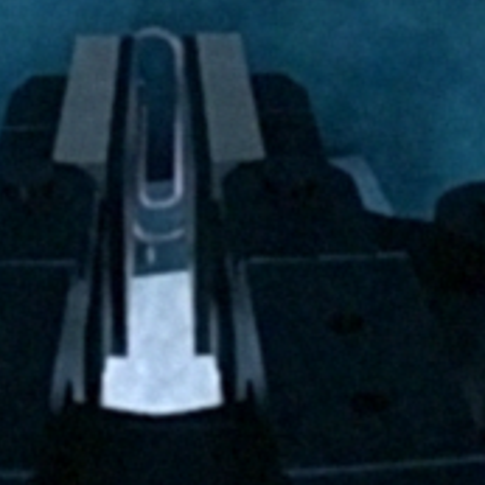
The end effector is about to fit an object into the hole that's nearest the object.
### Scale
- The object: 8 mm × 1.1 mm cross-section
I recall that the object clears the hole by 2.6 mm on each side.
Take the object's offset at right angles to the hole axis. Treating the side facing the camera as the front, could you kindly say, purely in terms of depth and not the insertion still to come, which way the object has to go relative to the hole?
Toward the back
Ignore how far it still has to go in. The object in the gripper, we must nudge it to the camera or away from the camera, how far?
Away from the camera, 2 mm.
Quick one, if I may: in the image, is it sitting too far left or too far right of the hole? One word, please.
right
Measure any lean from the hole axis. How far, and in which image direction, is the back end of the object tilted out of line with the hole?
6° to the right
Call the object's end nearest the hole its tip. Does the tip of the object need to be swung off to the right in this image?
Yes.
